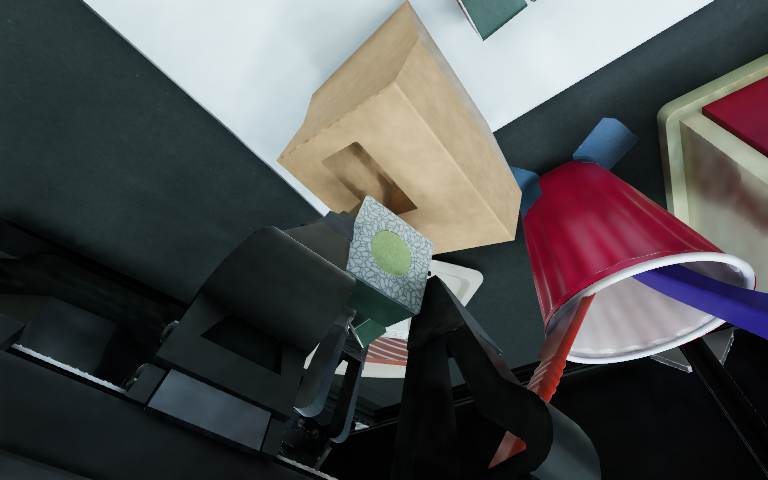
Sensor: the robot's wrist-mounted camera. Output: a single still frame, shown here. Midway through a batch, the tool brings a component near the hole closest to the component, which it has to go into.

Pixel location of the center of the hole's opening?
(369, 185)
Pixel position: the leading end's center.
(388, 229)
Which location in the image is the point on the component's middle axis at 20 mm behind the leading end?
(375, 265)
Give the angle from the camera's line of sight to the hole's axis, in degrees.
51.1 degrees
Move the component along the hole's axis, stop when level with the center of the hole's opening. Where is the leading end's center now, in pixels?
(397, 207)
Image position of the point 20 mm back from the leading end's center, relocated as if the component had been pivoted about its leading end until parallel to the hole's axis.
(372, 268)
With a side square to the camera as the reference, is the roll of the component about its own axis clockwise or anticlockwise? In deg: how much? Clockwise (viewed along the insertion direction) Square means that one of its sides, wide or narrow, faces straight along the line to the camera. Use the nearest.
clockwise, 22.8 degrees
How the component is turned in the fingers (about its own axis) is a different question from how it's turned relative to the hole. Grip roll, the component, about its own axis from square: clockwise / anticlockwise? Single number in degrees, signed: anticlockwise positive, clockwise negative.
1.9
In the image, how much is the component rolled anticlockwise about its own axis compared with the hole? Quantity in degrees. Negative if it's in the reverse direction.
14.4
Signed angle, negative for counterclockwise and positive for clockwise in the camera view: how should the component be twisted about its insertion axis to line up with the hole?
14.4°
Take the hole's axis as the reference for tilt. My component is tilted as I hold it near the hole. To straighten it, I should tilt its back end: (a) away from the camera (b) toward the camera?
a
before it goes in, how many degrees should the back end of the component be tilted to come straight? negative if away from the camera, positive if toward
-7.9°
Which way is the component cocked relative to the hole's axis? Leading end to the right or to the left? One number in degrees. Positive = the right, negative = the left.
-1.2
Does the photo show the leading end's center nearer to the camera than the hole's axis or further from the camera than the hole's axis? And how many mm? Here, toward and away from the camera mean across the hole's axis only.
further, 6 mm
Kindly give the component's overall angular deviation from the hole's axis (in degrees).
7.9 degrees
